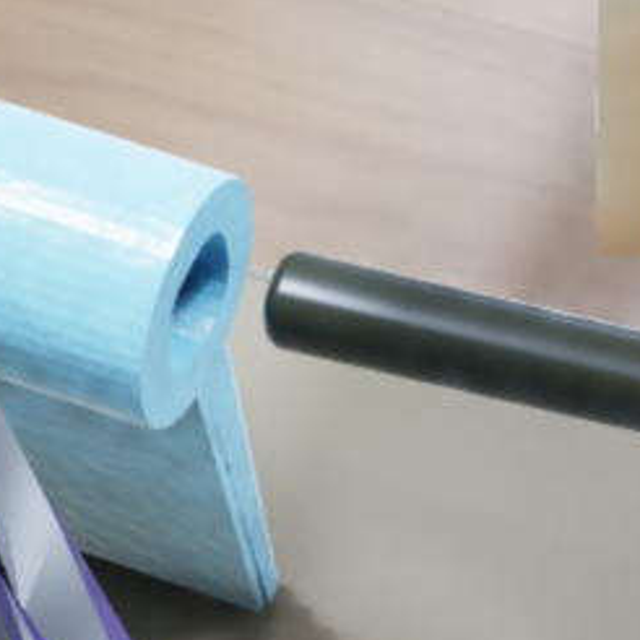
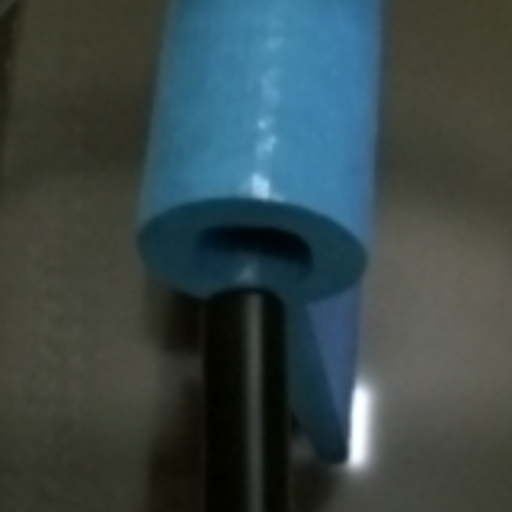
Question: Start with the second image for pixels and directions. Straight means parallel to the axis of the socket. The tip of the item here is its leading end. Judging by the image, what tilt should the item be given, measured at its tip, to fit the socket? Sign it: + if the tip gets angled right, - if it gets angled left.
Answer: 5.8°
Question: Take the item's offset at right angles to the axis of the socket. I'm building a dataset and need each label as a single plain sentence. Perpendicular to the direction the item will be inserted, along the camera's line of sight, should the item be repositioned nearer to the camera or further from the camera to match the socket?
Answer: It should be repositioned further from the camera.
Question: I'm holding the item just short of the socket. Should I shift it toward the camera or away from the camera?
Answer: I should shift it away from the camera.
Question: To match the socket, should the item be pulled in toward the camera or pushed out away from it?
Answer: Pushed out
